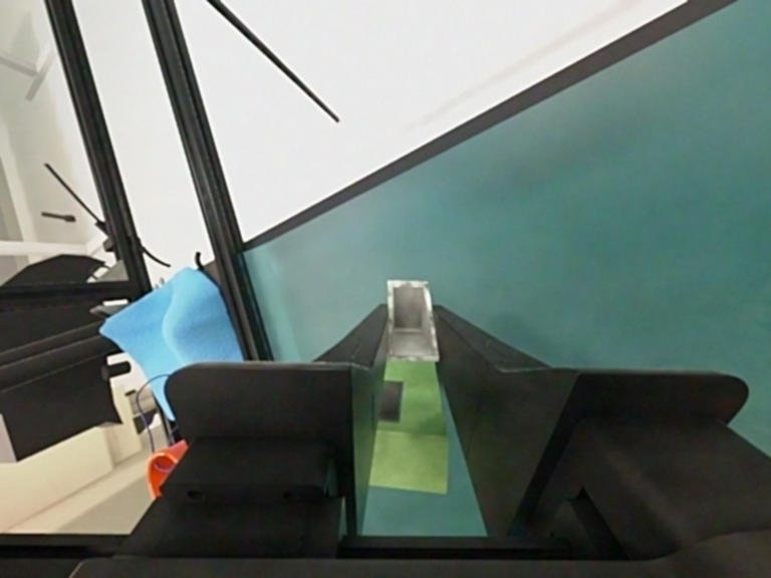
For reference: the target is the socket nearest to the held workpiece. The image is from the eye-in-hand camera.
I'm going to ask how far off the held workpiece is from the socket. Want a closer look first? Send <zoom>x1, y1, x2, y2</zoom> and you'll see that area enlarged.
<zoom>250, 240, 510, 500</zoom>
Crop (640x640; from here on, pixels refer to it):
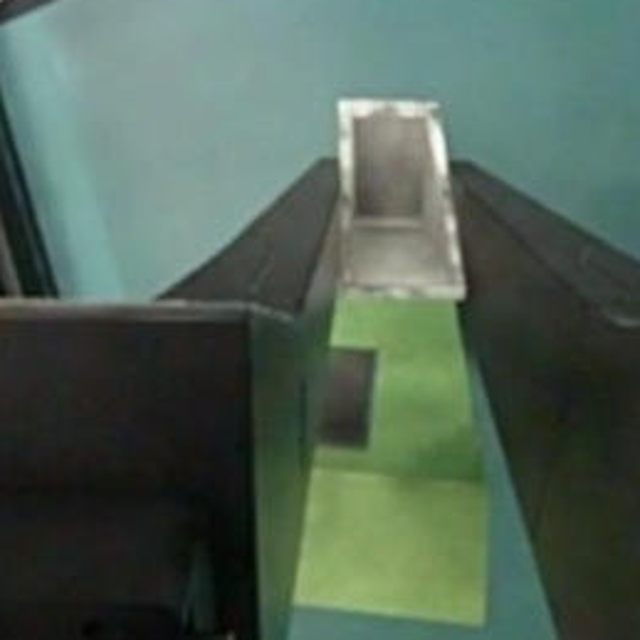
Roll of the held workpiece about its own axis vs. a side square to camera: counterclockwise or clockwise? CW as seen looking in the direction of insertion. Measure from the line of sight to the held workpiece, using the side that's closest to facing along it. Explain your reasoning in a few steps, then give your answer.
Across its leading end, its midline runs from (339, 264) to (444, 265)
Square to the camera, that would run from (339, 262) to (445, 267)
So it's rolled about 7° counterclockwise
So: counterclockwise
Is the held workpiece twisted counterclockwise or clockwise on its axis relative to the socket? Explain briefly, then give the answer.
Across its leading end, its midline runs from (339, 264) to (444, 265)
Matched to the socket, that would run from (339, 261) to (445, 267)
So it's rolled about 8° counterclockwise
So: counterclockwise
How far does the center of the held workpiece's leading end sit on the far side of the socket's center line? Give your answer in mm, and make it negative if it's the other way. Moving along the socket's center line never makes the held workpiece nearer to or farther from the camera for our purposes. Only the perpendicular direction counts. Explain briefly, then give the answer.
Leading end at (392, 264), socket at (319, 388)
Gap along the axis ≈ 27.3 mm
Pushed straight in, it lands at (389, 411)
Its miss has a component of 20.7 px to the near side
Scale that way ≈ 2.98 px/mm
Offset = 20.7 / 2.98 = 6.9 mm
So: -6.9
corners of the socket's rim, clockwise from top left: (286, 346), (374, 352), (362, 444), (248, 435)
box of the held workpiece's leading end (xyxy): [337, 236, 464, 302]
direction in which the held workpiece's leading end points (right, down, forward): [-0.01, 0.99, 0.13]
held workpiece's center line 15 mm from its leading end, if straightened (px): (393, 180)
